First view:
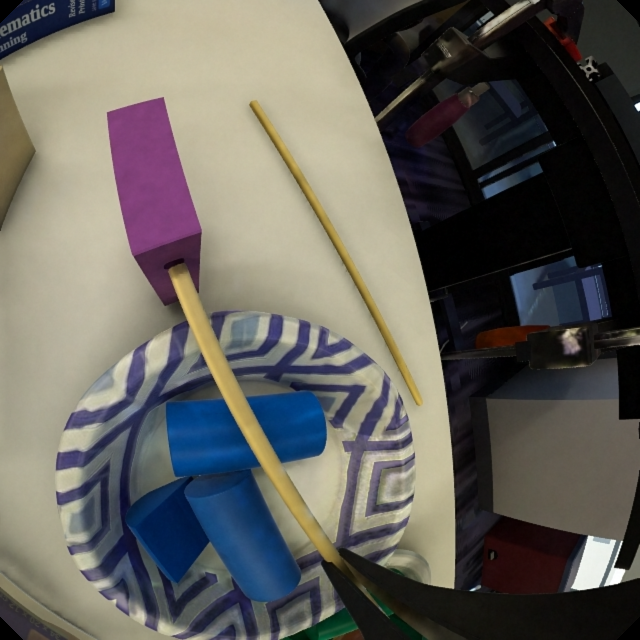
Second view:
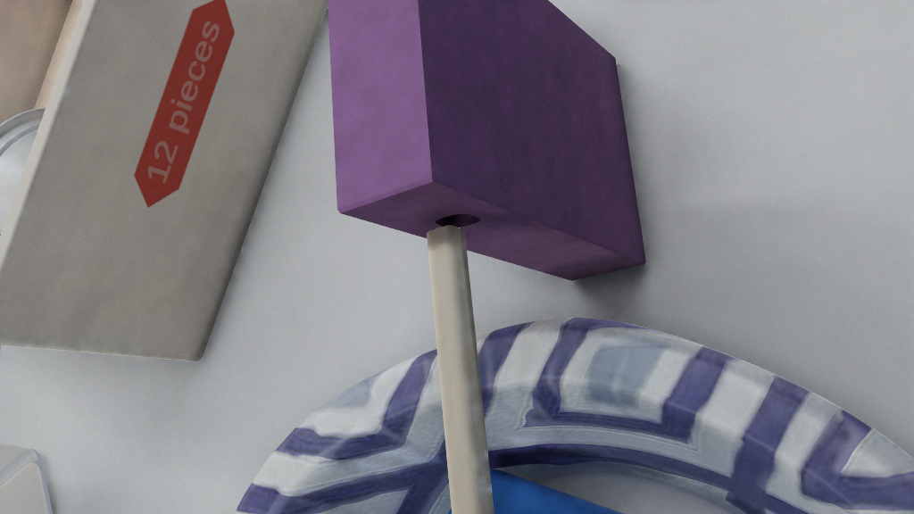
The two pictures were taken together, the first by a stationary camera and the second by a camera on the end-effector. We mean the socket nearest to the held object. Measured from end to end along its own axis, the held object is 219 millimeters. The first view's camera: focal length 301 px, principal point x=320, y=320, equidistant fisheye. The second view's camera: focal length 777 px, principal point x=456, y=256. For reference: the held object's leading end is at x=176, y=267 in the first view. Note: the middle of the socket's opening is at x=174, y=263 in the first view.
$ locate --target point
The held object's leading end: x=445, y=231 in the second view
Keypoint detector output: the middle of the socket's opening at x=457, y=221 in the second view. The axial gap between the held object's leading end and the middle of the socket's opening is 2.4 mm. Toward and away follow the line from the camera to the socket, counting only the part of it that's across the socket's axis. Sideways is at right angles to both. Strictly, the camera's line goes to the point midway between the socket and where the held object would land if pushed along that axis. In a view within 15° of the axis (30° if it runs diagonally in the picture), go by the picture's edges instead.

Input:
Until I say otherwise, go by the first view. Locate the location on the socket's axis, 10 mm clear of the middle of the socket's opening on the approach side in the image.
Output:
x=185, y=297
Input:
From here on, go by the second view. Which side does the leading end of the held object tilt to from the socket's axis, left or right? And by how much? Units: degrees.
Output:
Left, 1°
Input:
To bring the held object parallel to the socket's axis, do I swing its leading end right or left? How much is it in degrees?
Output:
Right, 1°
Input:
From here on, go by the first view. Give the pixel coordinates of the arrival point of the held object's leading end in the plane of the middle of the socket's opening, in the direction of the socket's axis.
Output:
x=174, y=259
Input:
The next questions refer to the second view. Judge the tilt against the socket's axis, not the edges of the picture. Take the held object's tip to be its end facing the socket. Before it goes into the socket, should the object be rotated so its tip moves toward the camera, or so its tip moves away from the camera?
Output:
It should be rotated so its tip moves toward the camera.
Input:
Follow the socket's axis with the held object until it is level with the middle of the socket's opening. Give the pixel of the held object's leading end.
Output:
x=444, y=215
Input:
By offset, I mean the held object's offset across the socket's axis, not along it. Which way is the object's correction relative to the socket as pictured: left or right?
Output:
Right
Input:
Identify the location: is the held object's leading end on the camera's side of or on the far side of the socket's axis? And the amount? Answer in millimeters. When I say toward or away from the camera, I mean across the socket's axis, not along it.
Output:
Camera's side, 3 mm
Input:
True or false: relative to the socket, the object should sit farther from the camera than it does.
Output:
True
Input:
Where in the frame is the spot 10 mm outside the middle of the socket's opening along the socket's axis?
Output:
x=463, y=285
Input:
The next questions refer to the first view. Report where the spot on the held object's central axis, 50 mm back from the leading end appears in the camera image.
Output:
x=257, y=441
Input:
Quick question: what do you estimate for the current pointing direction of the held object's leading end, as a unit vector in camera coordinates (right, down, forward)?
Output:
[-0.42, -0.91, -0.04]
